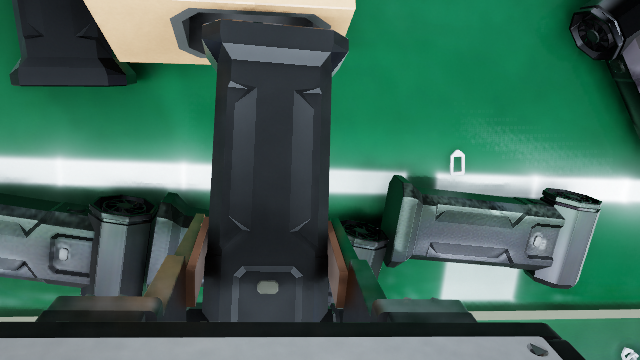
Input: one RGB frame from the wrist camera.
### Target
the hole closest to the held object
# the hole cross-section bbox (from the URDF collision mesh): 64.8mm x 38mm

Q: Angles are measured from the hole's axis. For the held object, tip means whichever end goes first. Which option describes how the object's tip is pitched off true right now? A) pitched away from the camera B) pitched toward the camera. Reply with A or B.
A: B
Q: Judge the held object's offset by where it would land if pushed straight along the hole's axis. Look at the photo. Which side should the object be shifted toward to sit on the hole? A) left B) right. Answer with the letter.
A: A
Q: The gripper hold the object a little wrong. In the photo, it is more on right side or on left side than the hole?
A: Right side
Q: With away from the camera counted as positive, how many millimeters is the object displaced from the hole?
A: -19.2 mm
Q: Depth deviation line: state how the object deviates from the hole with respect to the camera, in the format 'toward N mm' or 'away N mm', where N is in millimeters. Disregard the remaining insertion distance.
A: toward 19.2 mm
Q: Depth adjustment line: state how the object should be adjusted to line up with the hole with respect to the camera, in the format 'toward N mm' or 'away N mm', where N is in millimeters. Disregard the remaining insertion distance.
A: away 19.2 mm
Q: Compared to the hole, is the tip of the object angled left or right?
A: Right.
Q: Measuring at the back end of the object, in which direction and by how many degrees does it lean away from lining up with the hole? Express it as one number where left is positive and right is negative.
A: +3°
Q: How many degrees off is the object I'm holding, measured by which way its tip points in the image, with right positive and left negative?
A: 3°
